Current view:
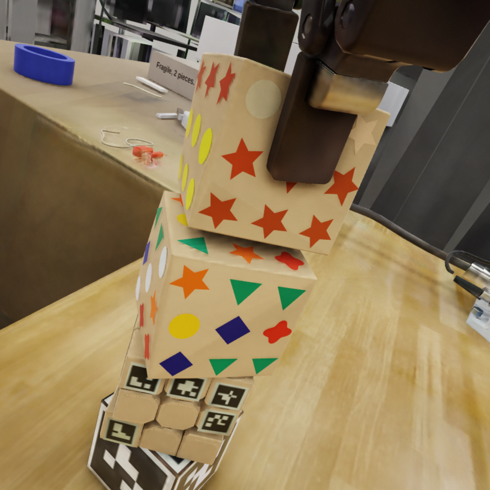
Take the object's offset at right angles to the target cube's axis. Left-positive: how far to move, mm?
2.1 mm
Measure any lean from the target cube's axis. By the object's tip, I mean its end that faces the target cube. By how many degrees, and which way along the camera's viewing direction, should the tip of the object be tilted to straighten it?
4° away from the camera
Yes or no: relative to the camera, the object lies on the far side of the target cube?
Yes
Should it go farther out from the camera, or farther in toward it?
Farther in toward the camera, 4.9 mm.
